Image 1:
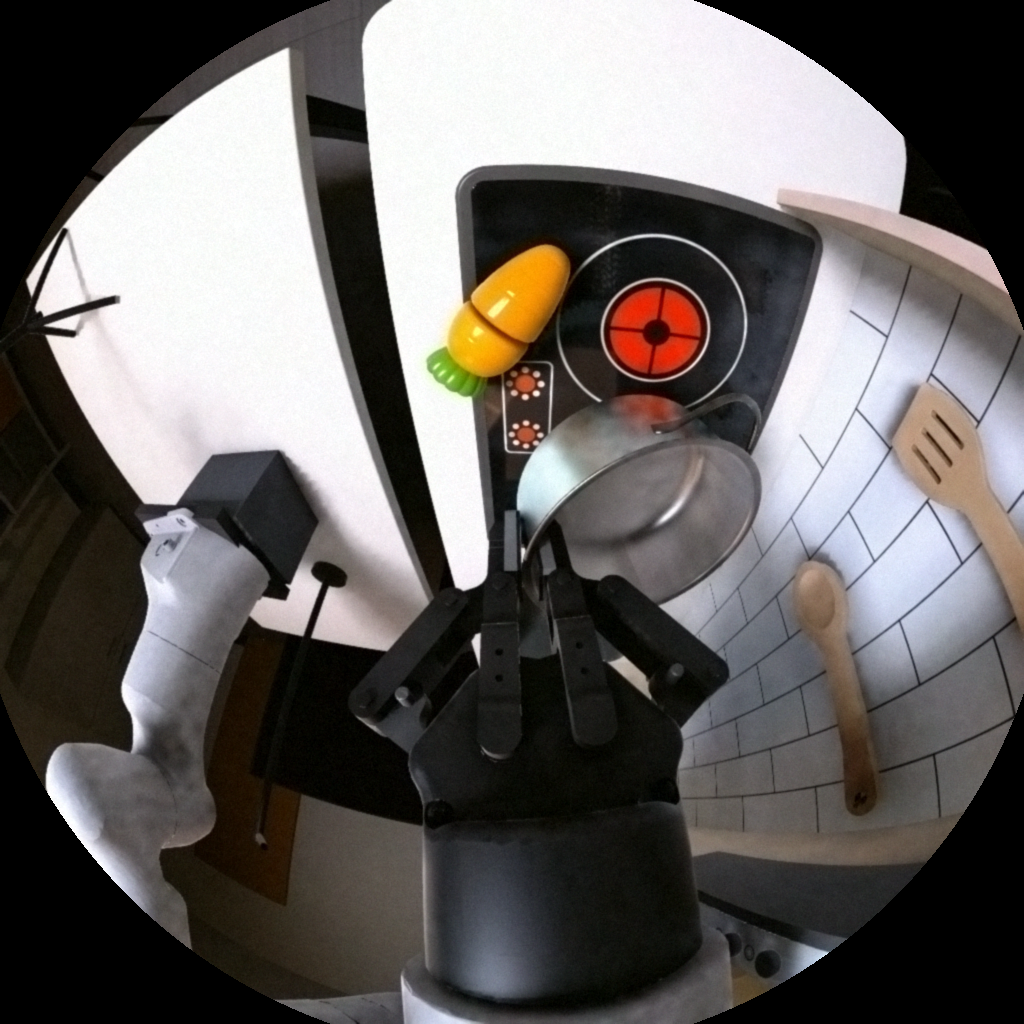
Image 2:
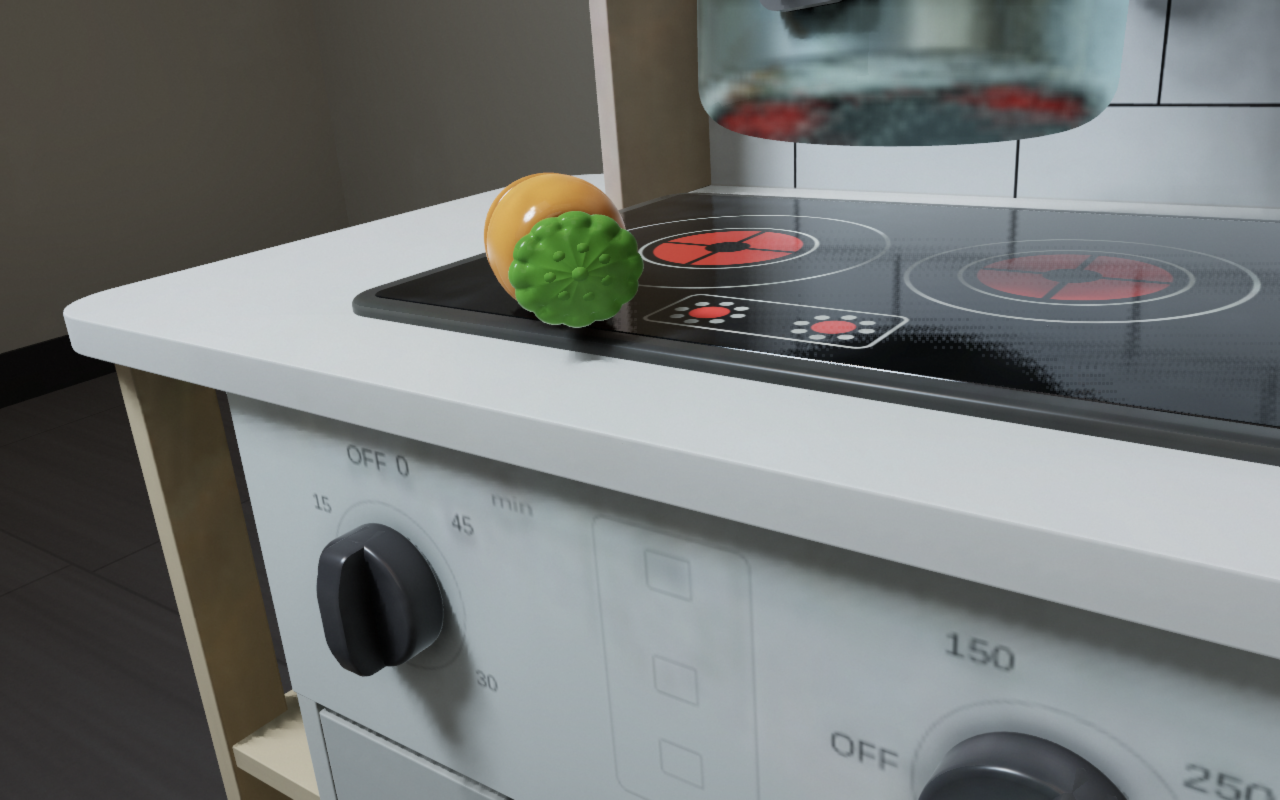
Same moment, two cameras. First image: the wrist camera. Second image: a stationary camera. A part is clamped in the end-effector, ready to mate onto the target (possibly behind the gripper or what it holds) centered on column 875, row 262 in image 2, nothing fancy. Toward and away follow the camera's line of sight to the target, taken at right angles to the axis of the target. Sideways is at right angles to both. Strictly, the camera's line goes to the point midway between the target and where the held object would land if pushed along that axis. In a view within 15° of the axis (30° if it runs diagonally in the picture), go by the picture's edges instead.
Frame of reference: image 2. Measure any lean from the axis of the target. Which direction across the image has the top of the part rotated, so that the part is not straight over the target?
Right
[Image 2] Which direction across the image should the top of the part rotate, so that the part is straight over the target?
Left
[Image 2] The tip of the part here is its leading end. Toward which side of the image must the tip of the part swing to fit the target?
Right
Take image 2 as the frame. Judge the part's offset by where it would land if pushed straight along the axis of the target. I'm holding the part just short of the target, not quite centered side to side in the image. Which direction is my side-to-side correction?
Leftward.
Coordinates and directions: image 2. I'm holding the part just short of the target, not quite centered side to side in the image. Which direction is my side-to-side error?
Rightward.
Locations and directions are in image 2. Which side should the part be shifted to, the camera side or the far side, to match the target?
The far side, 19.4 mm.
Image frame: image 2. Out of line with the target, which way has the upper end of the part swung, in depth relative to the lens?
Away from the lens
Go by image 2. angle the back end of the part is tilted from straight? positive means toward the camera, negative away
-14.2°
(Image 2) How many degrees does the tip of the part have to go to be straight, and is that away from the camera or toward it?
14.2°, away from the camera
